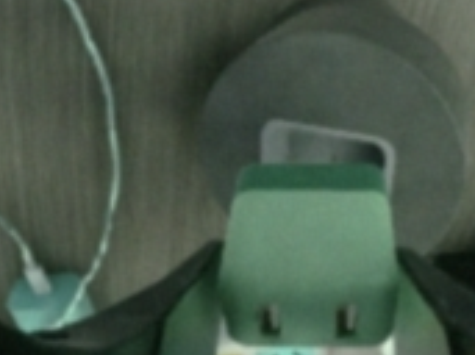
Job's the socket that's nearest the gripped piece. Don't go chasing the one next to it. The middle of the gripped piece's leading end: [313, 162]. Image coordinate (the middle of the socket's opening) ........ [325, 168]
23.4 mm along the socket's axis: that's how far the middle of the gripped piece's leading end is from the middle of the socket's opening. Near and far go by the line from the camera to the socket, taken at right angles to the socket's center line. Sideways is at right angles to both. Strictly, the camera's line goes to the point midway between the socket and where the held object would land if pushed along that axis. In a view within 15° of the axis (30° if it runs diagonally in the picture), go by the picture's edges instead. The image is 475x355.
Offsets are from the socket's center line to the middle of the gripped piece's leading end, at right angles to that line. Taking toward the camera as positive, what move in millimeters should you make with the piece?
-14.7 mm
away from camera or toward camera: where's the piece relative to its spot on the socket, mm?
toward camera, 14.7 mm
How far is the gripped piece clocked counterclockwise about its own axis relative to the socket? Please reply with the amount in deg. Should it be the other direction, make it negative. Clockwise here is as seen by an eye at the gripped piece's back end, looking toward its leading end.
3
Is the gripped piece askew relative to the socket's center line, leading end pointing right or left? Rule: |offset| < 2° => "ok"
left
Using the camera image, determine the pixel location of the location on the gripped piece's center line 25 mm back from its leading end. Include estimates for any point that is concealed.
[311, 217]
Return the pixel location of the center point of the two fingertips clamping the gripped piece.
[310, 237]
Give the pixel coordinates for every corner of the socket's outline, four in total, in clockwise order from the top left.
[270, 123], [387, 144], [378, 211], [269, 189]
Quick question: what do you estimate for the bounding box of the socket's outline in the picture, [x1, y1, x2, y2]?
[269, 123, 387, 211]
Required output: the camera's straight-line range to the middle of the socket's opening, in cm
20.2 cm
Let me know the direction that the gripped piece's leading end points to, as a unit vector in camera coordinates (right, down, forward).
[0.00, -0.64, 0.77]
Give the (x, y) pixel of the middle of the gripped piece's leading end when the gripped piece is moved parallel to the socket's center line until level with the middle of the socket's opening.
[332, 131]
